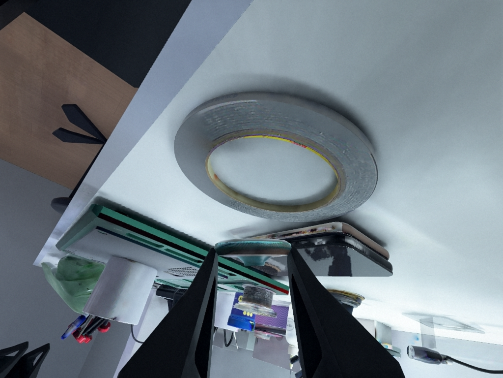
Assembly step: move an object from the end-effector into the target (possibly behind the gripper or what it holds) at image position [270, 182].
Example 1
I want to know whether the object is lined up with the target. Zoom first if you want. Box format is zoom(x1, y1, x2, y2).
zoom(150, 60, 390, 300)
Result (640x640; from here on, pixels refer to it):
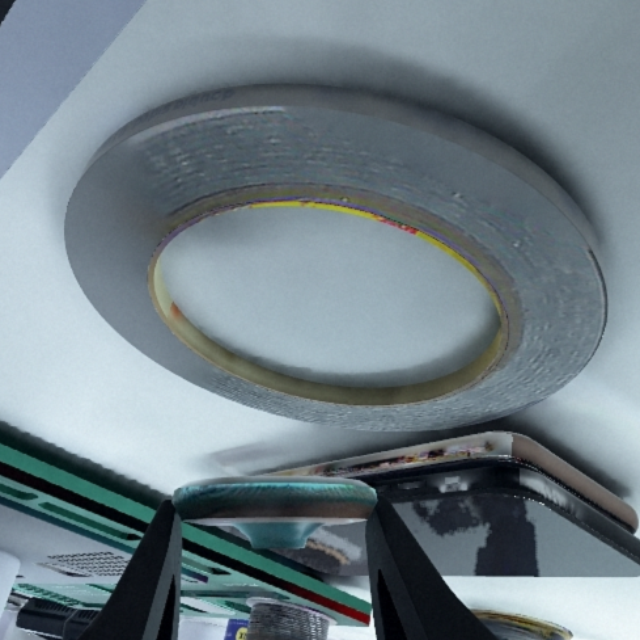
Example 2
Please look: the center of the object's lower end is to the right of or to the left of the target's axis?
left
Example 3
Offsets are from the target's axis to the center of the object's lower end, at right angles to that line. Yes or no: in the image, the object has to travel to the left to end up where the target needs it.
No
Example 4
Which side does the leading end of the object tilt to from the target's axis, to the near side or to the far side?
near side
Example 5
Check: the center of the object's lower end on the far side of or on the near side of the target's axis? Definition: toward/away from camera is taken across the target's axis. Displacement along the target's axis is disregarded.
far side
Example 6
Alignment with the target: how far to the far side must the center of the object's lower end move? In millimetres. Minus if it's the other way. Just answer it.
-9.6
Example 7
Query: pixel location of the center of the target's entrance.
[320, 325]
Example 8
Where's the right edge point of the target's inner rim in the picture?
[492, 362]
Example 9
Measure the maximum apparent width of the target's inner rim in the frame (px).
353 px
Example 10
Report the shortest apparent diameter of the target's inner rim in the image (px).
190 px
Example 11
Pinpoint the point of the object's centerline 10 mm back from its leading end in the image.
[274, 529]
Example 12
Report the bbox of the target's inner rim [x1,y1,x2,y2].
[153, 206, 501, 405]
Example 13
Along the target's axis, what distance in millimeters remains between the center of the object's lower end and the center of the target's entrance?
35.2 mm
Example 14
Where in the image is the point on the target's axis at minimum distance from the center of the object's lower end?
[289, 469]
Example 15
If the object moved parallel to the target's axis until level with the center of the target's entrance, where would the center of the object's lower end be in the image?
[305, 343]
